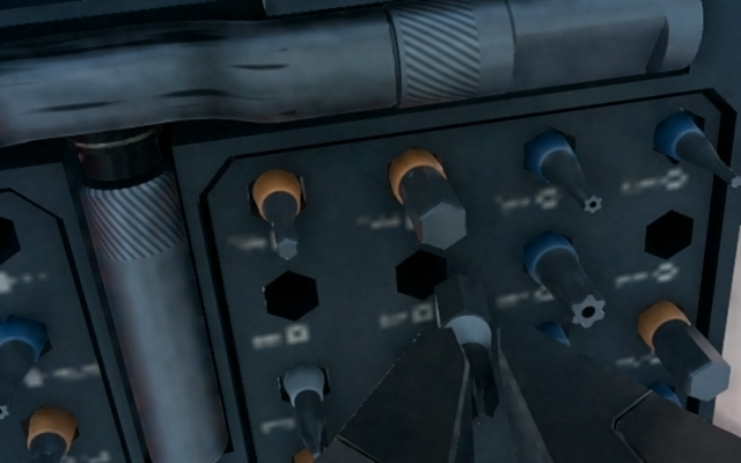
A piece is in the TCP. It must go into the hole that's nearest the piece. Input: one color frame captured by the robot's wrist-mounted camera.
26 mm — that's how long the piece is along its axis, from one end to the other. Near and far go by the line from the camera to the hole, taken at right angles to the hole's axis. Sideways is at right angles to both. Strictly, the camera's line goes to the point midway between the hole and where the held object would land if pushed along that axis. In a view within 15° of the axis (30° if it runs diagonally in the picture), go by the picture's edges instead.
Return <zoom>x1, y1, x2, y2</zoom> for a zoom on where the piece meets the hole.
<zoom>360, 190, 630, 460</zoom>
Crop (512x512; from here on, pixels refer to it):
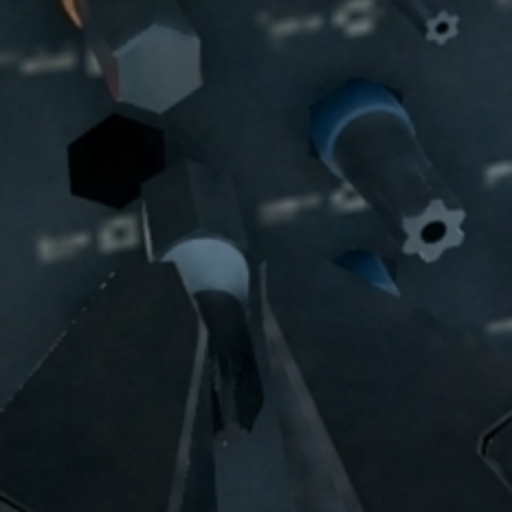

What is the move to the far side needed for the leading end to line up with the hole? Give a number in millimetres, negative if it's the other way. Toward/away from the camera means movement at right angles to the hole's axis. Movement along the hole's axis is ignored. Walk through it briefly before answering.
Leading end at [186, 197], hole at [117, 161]
Gap along the axis ≈ 2.7 mm
Pushed straight in, it lands at [176, 177]
Its miss has a component of 39.4 px to the far side
Scale that way ≈ 11.48 px/mm
Offset = 39.4 / 11.48 = 3.4 mm
Final answer: -3.4

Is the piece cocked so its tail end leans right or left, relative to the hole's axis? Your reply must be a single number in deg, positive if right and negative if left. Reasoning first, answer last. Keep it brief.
Leading end at [186, 197]
20 mm back along its center line: [220, 374]
If it were straight, that would be at [271, 369]
The difference has a component of 48.6 px left
At about 16.47 px/mm, that's 48.6 / 16.47 = 3.0 mm
Its tail end leans asin(3.0 / 20) = 9° that way, so its leading end points right
Final answer: -9
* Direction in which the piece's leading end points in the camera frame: [-0.01, -0.47, 0.88]
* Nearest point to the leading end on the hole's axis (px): [126, 181]
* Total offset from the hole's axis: 4.8 mm
